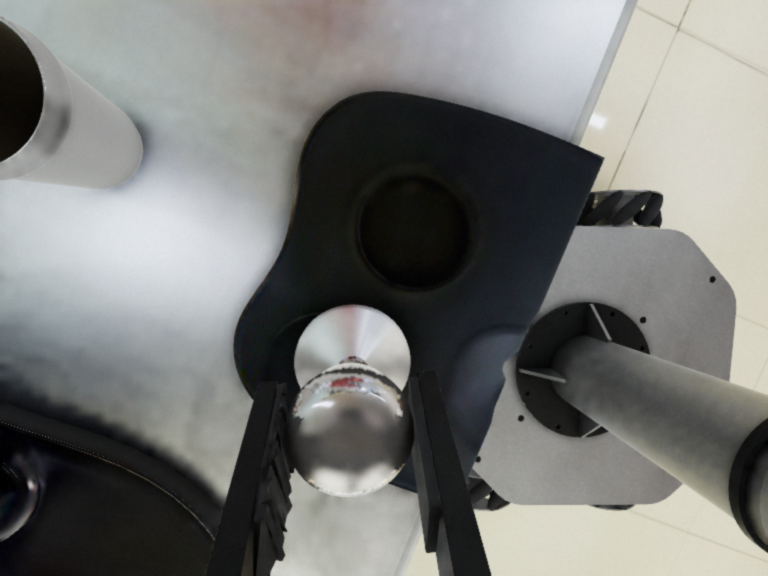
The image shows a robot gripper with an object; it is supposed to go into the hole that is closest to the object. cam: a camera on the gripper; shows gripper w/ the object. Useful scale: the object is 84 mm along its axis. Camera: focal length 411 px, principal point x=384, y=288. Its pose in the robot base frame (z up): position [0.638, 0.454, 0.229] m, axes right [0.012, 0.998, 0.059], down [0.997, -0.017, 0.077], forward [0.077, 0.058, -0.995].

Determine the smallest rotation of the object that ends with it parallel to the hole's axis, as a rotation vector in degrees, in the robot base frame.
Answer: [0, -4, 0]

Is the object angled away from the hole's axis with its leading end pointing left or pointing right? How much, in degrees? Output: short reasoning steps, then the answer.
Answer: Leading end at x=353, y=360
50 mm back along its center line: x=351, y=400
If it were straight, that would be at x=351, y=392
The difference has a component of 2.0 px right
At about 2.56 px/mm, that's 2.0 / 2.56 = 0.8 mm
Its rear end leans asin(0.8 / 50) = 1° that way, so its leading end points left
Final answer: Left, 1 deg

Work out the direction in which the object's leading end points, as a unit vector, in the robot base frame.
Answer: [-0.07, 0.00, -1.00]

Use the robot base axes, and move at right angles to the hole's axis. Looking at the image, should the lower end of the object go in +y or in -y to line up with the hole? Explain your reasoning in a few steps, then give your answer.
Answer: Move right ≈ -13.4 mm, along [0.21, 0.98, 0.00]
Move away from the camera ≈ 12.9 mm, along [0.98, -0.21, 0.00]
y: -13.4 × 0.98 + 12.9 × -0.21 = -15.8 mm
Final answer: -y

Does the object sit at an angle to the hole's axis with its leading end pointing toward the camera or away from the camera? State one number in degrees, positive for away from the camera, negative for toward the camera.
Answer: -4

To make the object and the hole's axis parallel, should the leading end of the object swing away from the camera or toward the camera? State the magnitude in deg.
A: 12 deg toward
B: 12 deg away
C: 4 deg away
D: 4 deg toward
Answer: C

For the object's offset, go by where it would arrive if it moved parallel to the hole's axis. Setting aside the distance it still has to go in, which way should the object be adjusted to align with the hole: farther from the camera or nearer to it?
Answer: Farther

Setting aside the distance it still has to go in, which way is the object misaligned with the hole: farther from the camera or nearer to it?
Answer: Nearer

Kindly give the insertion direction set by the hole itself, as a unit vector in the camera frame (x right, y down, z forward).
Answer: [-0.06, -0.08, 1.00]

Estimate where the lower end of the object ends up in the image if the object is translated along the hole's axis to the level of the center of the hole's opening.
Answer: x=353, y=354
